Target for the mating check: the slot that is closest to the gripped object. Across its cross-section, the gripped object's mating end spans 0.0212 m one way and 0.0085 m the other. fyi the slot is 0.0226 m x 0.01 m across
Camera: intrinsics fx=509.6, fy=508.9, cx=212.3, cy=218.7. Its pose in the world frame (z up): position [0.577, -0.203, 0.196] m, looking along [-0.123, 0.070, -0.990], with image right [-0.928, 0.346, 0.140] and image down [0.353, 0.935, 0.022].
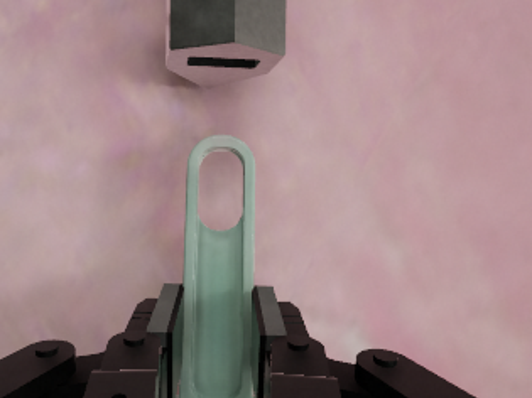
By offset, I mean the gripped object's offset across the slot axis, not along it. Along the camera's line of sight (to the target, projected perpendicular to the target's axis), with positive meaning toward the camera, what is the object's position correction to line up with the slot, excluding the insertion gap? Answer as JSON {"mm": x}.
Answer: {"mm": -3.4}
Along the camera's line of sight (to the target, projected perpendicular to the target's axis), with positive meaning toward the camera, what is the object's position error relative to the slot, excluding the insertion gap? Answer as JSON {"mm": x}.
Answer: {"mm": 3.4}
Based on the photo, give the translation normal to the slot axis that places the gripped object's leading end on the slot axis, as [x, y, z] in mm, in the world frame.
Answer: [-0.7, 0.3, -3.3]
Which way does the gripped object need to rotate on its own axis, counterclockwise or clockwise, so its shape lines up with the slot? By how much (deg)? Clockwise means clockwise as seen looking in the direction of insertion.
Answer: clockwise, 9°
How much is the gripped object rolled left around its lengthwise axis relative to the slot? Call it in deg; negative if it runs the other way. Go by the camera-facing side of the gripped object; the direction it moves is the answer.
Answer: 9
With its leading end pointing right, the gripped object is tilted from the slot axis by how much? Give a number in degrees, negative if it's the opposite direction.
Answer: 1
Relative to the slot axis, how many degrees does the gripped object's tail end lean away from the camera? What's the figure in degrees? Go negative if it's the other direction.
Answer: -2
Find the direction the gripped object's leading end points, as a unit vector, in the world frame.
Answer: [-0.38, -0.93, -0.04]
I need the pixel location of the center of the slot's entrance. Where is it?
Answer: (223, 62)
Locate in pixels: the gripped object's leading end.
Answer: (221, 136)
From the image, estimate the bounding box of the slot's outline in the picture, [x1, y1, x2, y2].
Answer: [185, 56, 261, 68]
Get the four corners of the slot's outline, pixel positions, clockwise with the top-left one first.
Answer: (188, 56), (261, 60), (254, 68), (185, 65)
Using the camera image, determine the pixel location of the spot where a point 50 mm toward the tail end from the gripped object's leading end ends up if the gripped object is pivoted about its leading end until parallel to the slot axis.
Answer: (220, 297)
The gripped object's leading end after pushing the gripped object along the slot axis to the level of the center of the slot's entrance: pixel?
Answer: (222, 59)
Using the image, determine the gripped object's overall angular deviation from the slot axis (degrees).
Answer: 2°
